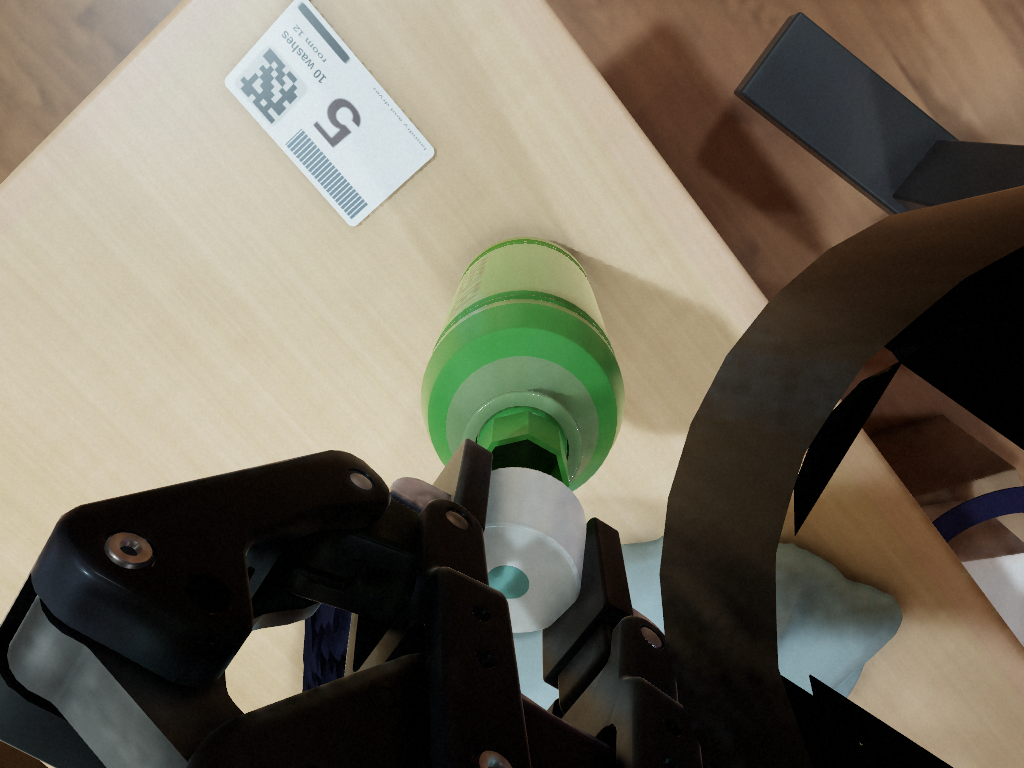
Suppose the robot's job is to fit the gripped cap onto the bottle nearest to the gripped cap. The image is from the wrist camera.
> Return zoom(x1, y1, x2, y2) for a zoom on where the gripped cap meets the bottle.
zoom(410, 400, 640, 630)
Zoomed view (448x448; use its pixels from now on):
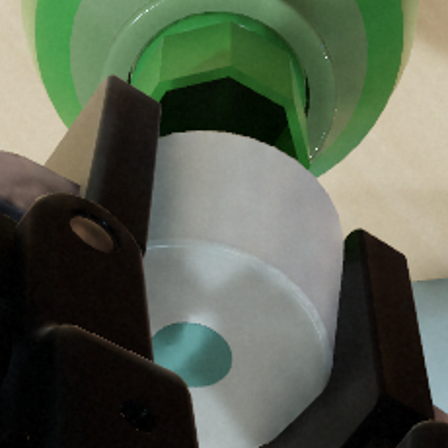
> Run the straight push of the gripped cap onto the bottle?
No. Swing the gripped cap's tail end 7° to the right and 11° toward the viewer, pivoting on its leading end. Then guide it straight on.
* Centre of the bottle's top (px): [216, 153]
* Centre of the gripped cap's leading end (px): [216, 232]
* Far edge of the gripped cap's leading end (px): [217, 330]
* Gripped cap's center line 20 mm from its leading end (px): [191, 351]
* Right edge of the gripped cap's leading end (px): [344, 245]
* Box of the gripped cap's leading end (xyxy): [91, 127, 344, 330]
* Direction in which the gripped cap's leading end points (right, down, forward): [0.14, -0.49, 0.86]
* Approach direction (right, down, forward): [0.02, -0.31, 0.95]
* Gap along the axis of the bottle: 23 mm
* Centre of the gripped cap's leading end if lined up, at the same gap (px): [214, 234]
